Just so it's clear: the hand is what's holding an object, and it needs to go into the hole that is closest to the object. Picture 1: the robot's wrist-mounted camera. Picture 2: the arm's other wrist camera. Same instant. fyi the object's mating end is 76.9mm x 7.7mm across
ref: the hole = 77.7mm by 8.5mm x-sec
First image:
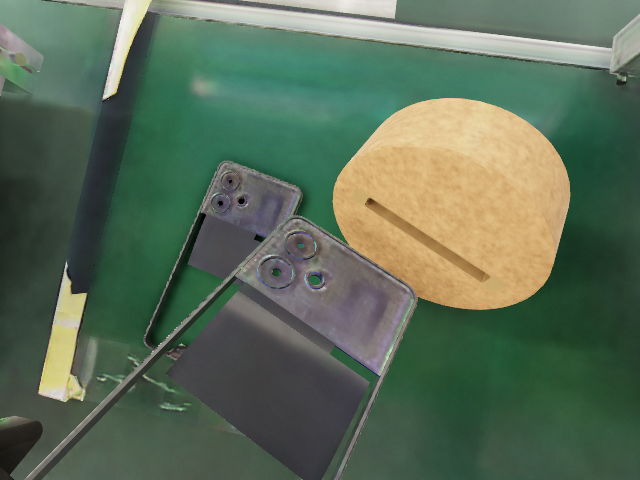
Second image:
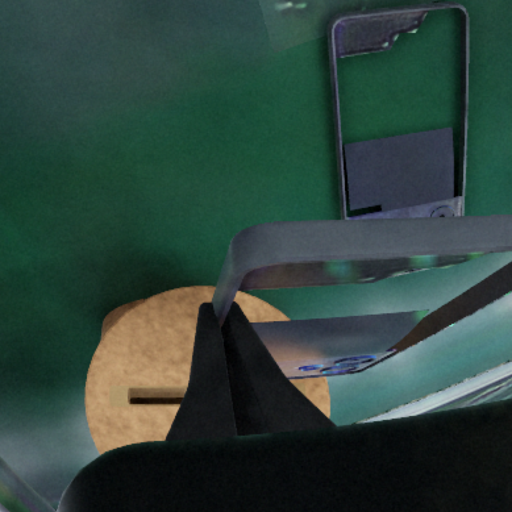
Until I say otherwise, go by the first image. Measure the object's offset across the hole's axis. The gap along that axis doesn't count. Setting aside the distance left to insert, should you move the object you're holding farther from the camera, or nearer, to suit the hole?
Farther
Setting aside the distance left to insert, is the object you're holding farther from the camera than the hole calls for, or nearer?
Nearer
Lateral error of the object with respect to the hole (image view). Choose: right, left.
Left
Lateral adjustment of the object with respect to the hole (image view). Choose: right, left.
Right
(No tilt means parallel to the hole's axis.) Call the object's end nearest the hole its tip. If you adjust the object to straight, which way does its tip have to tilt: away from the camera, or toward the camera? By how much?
Toward the camera, 9 degrees
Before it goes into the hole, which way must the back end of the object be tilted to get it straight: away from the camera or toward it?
The back end must be tilted 9° away from the camera.
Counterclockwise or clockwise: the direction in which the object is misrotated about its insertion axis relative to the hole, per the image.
counterclockwise
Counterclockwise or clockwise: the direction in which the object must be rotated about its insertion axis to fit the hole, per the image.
clockwise
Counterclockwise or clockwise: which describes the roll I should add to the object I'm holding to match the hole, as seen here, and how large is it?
Clockwise, 2°.
